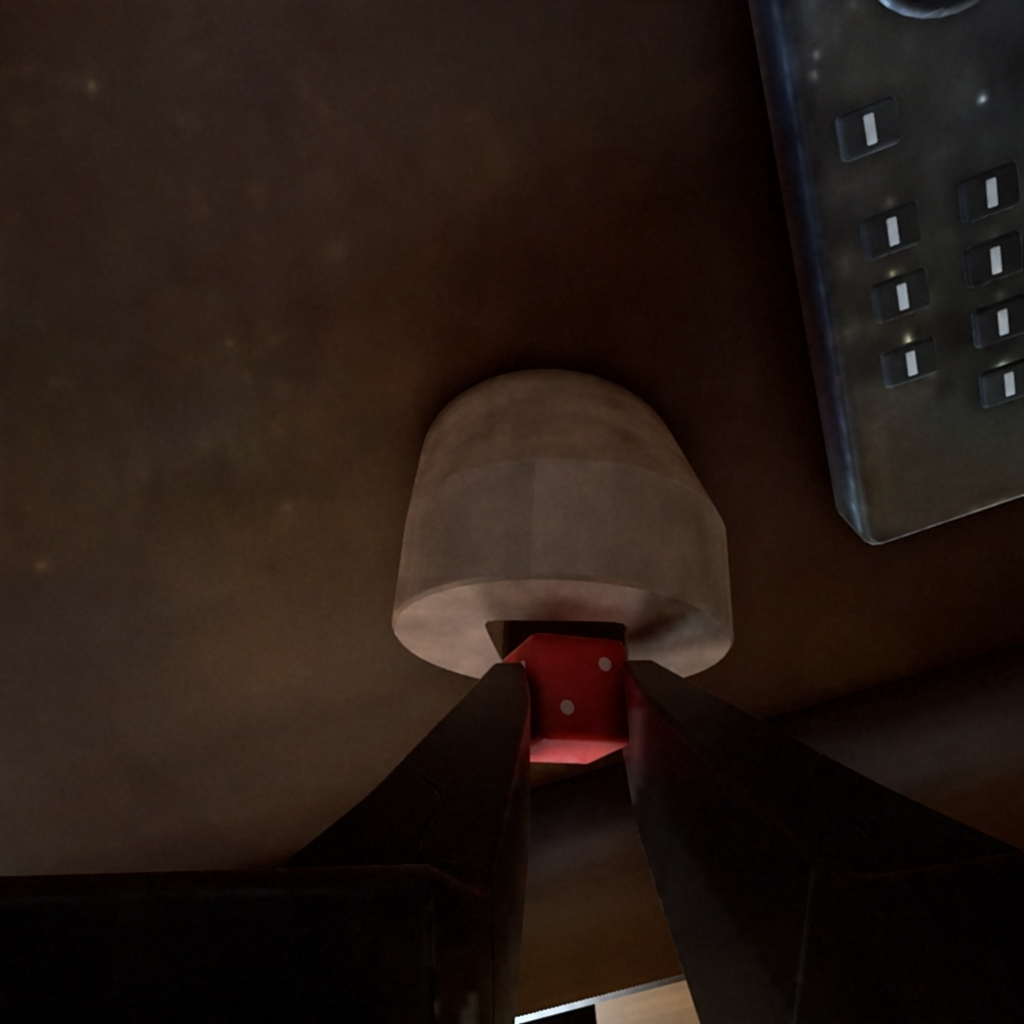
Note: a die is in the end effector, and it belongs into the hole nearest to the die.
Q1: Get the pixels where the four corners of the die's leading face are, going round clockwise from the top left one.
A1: (494,661), (532,627), (628,637), (582,668)
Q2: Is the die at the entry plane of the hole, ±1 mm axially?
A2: Yes
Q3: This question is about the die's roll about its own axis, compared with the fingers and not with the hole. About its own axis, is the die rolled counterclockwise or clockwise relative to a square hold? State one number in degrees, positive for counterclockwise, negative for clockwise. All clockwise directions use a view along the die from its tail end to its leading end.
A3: -20
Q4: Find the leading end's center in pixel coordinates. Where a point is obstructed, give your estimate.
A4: (559,649)
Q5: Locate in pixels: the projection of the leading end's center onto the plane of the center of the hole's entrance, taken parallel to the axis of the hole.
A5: (559,643)
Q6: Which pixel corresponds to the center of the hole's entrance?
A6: (559,644)
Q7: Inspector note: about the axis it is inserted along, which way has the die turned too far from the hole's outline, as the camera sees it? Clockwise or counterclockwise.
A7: clockwise
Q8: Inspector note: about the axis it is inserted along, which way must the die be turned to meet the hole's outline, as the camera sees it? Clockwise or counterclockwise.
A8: counterclockwise
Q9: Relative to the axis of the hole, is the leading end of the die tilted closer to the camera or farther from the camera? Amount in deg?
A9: Farther, 1°
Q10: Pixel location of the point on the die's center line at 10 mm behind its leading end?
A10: (565,722)
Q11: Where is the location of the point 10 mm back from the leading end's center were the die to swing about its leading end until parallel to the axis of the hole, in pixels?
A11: (557,722)
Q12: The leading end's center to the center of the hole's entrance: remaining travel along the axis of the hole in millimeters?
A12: 0.9 mm
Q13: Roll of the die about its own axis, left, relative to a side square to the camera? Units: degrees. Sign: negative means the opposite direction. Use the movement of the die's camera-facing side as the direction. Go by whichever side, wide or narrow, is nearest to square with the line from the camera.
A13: -26
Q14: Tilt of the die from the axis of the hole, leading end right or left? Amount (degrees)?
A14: Left, 6°
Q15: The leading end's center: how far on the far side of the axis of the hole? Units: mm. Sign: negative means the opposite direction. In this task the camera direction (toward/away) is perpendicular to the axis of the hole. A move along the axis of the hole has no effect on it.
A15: -0.4
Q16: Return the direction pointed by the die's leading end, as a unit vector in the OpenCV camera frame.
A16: [-0.04, -0.87, 0.48]
